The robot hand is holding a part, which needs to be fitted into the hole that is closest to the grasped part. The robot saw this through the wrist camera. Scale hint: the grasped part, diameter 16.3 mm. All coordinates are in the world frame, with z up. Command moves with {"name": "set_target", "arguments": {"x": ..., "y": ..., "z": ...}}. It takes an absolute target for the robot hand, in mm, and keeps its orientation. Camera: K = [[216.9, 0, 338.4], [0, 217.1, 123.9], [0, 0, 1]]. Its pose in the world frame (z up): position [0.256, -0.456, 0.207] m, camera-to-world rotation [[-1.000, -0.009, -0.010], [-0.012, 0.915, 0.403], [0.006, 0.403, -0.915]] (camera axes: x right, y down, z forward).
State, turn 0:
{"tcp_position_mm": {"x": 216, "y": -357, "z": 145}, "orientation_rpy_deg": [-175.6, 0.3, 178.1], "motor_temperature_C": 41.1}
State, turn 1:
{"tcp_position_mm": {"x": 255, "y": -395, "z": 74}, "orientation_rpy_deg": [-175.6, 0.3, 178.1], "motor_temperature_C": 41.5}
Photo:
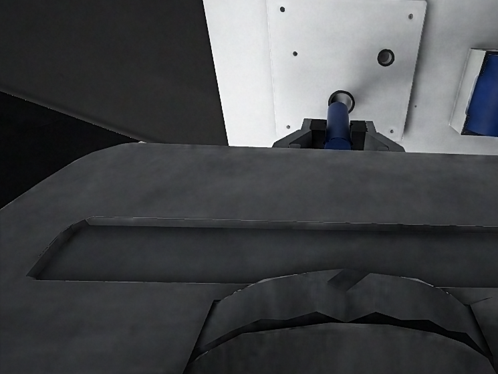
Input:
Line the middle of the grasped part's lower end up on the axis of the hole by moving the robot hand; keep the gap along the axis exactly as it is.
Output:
{"name": "set_target", "arguments": {"x": 252, "y": -398, "z": 74}}

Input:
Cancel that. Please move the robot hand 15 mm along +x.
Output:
{"name": "set_target", "arguments": {"x": 270, "y": -395, "z": 74}}
